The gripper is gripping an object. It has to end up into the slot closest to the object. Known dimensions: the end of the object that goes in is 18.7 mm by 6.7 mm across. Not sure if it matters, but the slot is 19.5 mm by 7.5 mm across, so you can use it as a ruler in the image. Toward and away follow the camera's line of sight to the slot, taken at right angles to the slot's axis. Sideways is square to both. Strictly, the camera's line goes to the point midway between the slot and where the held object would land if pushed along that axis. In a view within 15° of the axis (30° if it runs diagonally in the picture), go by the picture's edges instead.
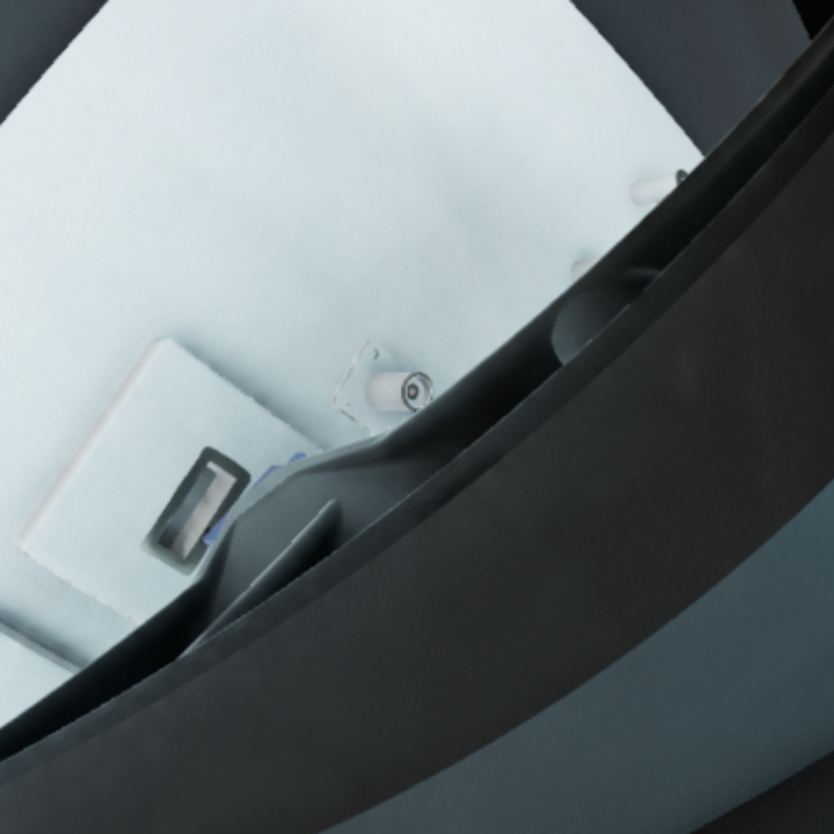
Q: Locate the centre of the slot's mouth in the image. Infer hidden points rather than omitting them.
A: (197, 511)

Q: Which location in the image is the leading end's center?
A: (249, 514)

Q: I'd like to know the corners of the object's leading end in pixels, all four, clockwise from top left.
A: (271, 464), (294, 490), (226, 564), (201, 538)

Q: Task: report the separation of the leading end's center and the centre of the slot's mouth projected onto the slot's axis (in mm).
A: 17.2 mm

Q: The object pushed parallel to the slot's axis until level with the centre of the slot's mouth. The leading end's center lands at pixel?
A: (213, 500)

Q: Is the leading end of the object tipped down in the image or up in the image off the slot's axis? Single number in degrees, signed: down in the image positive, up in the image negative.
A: 5.7

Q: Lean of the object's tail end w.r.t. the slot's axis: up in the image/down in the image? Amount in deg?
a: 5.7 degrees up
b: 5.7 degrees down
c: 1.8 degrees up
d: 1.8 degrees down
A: a

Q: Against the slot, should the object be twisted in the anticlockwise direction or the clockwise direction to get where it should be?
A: anticlockwise

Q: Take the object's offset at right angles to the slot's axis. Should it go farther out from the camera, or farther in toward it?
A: Farther in toward the camera, 2.1 mm.
